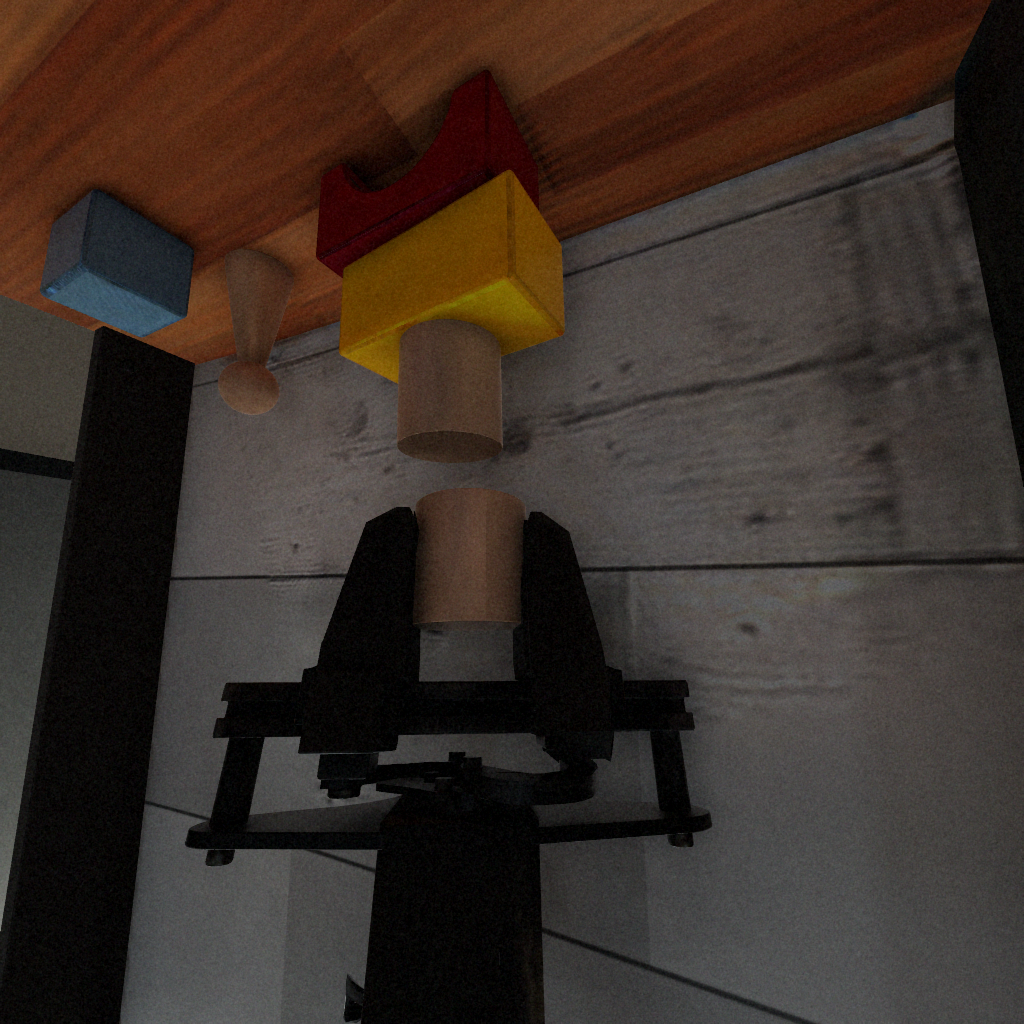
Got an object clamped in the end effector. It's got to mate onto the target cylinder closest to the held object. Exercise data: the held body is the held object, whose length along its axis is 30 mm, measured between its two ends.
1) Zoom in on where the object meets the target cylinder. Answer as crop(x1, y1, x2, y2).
crop(230, 370, 570, 710)
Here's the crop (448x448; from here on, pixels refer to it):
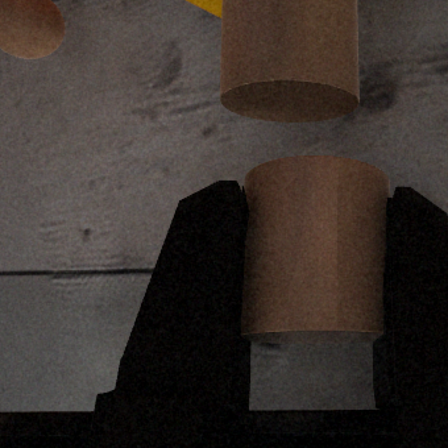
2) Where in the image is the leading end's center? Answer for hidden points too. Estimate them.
(317, 182)
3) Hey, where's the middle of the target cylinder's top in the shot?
(290, 104)
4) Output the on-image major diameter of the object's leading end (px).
146 px
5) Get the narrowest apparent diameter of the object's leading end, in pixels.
49 px
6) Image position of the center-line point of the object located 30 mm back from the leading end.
(315, 336)
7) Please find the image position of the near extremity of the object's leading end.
(320, 154)
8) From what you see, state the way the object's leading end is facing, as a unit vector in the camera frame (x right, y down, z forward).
[-0.02, -0.94, 0.33]
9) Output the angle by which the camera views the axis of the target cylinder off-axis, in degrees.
72.6°
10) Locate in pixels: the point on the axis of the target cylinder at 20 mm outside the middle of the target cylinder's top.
(289, 200)
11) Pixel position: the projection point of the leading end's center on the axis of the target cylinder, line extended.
(289, 183)
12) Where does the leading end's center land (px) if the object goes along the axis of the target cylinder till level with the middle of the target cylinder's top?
(318, 102)
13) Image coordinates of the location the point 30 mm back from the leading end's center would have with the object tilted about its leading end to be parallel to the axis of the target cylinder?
(317, 336)
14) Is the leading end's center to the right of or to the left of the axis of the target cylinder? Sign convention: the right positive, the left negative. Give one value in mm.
6
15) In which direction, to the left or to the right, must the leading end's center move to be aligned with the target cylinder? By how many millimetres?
left, 6 mm
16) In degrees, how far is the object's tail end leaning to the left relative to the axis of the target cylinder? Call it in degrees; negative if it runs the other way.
0.9
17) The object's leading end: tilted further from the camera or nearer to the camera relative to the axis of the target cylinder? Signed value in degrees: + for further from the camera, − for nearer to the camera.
9.9
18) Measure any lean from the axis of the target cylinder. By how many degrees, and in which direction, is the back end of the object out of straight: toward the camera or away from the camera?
9.9°, toward the camera
